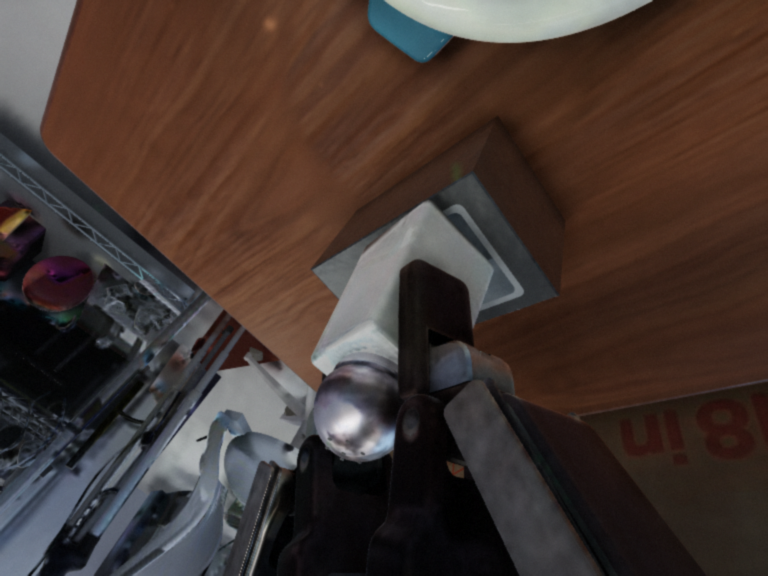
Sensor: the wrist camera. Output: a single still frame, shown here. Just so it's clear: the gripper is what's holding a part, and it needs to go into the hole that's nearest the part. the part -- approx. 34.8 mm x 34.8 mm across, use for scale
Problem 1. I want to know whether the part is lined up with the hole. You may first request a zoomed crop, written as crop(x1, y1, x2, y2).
crop(210, 80, 650, 520)
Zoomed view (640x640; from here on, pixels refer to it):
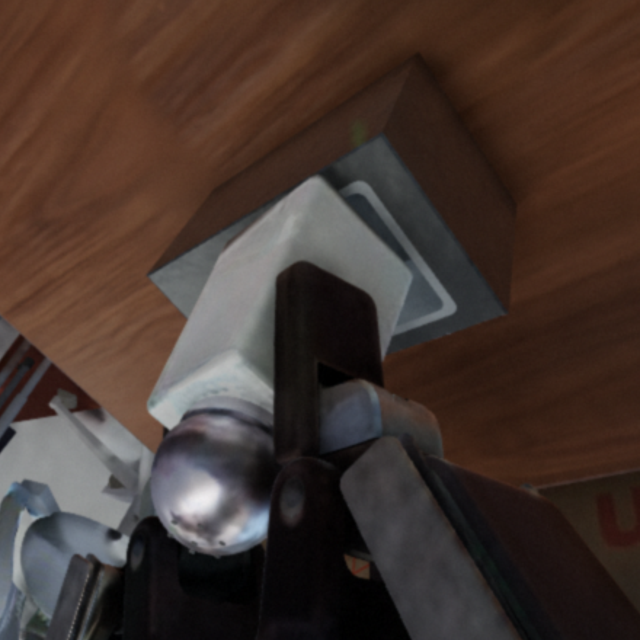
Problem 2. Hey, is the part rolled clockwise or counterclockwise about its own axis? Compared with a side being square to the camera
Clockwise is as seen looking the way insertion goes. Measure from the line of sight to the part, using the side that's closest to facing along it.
Clockwise
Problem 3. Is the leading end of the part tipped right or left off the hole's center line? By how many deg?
1 degree left
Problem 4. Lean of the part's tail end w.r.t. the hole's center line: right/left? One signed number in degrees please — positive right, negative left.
1
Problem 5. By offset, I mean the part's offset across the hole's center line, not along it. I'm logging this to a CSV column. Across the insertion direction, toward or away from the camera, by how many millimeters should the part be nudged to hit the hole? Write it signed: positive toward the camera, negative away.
-7.0
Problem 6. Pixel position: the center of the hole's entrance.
[342, 279]
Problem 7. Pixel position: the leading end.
[317, 256]
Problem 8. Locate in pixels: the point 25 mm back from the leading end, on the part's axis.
[289, 321]
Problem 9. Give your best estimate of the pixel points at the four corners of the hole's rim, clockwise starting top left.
[244, 253], [360, 189], [447, 307], [328, 351]
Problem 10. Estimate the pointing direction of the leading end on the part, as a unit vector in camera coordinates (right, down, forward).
[0.32, -0.63, 0.71]
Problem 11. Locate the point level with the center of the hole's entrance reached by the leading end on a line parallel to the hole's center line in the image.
[321, 247]
